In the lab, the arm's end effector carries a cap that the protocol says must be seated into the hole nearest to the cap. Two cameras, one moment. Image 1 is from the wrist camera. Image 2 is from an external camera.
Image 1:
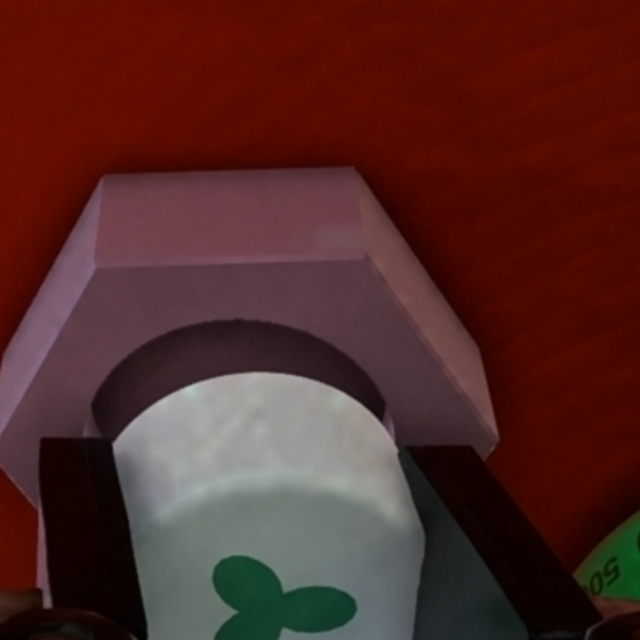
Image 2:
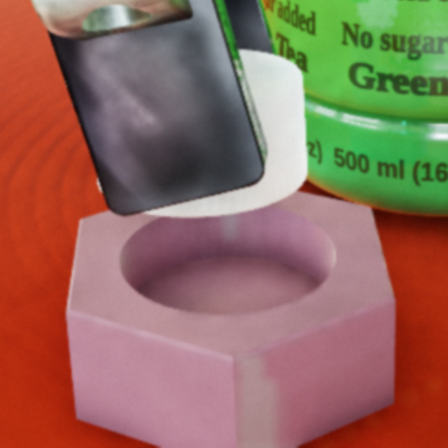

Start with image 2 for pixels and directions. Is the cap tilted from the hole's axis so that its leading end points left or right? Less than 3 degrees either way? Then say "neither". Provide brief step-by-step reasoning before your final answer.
Leading end at (202, 180)
10 mm back along its center line: (198, 115)
If it were straight, that would be at (199, 118)
The difference has a component of 0.8 px left
At about 6.99 px/mm, that's 0.8 / 6.99 = 0.1 mm
Its rear end leans asin(0.1 / 10) = 1° that way, so its leading end points right
Answer: neither
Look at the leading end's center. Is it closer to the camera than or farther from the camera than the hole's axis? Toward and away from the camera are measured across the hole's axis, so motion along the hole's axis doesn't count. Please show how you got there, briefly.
Image 2: leading end at (202, 180), hole at (227, 254)
Image 1: leading end at (246, 498), hole at (237, 448)
Let g be the gap along the axis, d the offset away from image 2's camera, and s the offset to the right in image 2
s ≈ -3.1 mm
In image 2 it looks 10.8 mm out along the axis: 0.86 g + 0.51 d = 10.8
In image 1 it looks 0.8 mm across the axis (right is positive): 1.0 d + 0.03 s = 0.8
Solving: g = 12.0 mm, d = 0.9 mm
Answer: Farther
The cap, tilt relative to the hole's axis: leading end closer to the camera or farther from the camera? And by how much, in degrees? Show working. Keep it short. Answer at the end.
Leading end at (202, 180)
10 mm back along its center line: (198, 115)
If it were straight, that would be at (199, 118)
The difference has a component of 3.7 px farther from the camera
At about 2.92 px/mm, that's 3.7 / 2.92 = 1.3 mm
Its rear end leans asin(1.3 / 10) = 7° that way, so its leading end points closer to the camera
Answer: Closer, 7 degrees
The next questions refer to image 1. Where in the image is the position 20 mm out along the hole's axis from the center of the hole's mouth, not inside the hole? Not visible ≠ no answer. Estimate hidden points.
(239, 577)
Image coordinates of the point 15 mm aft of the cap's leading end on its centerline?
(270, 601)
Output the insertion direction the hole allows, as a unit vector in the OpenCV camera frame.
[0.11, -0.49, 0.87]
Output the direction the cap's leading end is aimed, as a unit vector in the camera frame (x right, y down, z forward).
[-0.01, -0.47, 0.88]
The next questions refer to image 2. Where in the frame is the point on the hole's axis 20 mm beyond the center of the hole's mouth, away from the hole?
(221, 133)
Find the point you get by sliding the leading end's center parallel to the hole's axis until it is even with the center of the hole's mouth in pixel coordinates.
(206, 252)
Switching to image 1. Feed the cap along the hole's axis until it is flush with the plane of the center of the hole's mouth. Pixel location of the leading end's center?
(245, 424)
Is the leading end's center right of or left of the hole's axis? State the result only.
Right
